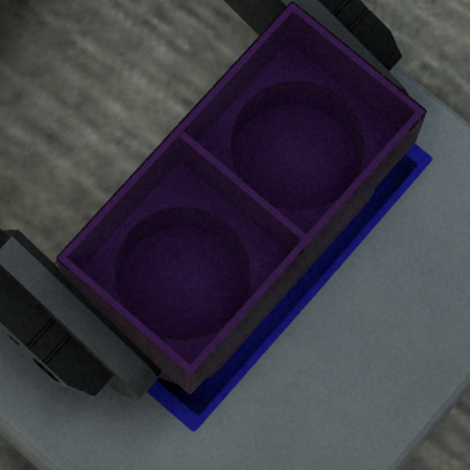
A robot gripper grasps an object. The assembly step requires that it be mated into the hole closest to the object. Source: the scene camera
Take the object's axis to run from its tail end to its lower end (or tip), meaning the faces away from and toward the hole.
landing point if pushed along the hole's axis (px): (237,238)

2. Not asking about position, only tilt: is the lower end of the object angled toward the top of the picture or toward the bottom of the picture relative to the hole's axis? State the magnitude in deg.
0 degrees
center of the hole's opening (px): (244,233)
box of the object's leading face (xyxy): [96, 94, 376, 384]
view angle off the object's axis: 14 degrees
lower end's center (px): (237,237)

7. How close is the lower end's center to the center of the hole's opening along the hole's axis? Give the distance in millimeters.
Can't tell exactly from nearly end-on: about 0 to 18 mm. A look from the side would settle it.
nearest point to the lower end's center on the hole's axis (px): (244,232)
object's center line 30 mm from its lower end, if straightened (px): (238,198)

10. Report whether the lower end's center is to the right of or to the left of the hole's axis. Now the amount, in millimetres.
left, 1 mm

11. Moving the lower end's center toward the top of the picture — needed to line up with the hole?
yes

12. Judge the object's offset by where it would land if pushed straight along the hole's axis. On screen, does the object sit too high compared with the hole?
No
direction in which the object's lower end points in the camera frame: [0.02, 0.29, 0.96]
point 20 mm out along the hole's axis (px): (245,208)
